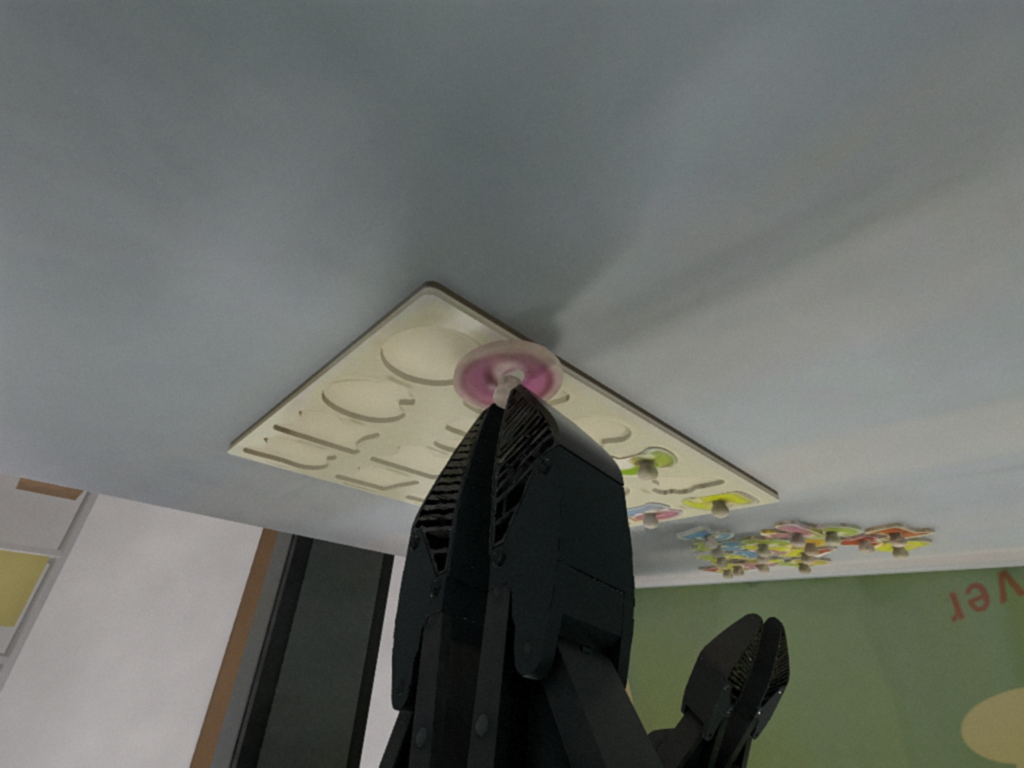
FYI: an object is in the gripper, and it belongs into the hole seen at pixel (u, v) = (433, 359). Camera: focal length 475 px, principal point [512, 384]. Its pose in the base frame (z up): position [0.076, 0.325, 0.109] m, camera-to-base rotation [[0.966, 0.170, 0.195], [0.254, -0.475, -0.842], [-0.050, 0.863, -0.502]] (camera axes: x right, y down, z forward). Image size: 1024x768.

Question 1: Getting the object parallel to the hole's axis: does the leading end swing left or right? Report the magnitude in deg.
Left, 1 degree
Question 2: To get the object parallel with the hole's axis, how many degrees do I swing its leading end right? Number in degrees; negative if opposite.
-1
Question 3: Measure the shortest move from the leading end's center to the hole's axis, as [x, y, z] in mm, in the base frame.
[-28.1, -9.6, 0.0]
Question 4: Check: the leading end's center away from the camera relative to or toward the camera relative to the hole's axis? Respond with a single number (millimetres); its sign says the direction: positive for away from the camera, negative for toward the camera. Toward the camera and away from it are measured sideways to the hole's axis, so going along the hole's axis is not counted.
-6
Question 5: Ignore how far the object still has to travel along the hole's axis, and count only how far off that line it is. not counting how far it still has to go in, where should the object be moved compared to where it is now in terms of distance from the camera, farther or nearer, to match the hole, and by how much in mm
farther, 6 mm
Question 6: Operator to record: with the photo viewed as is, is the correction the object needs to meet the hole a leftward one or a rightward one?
Leftward
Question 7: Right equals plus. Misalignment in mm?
29 mm
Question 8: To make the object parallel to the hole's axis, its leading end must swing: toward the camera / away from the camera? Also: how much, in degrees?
Toward, 7 degrees
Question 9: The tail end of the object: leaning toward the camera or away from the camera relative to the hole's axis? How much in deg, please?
Toward, 7 degrees
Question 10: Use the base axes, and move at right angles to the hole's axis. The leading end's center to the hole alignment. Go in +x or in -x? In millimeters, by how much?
-x, 28 mm
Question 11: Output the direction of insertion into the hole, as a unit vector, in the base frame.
[0.00, 0.00, -1.00]
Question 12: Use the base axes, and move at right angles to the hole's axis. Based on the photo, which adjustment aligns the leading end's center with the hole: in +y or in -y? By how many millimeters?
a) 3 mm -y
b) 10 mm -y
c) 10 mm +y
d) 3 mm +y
b
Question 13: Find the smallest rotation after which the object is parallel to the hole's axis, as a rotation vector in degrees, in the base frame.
[6, 2, 0]
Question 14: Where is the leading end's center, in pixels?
[506, 376]
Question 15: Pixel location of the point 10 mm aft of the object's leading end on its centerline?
[504, 397]
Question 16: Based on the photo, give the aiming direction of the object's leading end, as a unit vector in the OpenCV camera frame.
[0.06, -0.80, 0.60]
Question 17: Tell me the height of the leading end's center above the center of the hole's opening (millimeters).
8 mm
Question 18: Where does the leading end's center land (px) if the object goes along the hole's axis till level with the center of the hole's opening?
[507, 359]
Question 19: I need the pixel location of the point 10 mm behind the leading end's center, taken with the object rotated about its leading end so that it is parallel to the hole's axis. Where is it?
[504, 398]
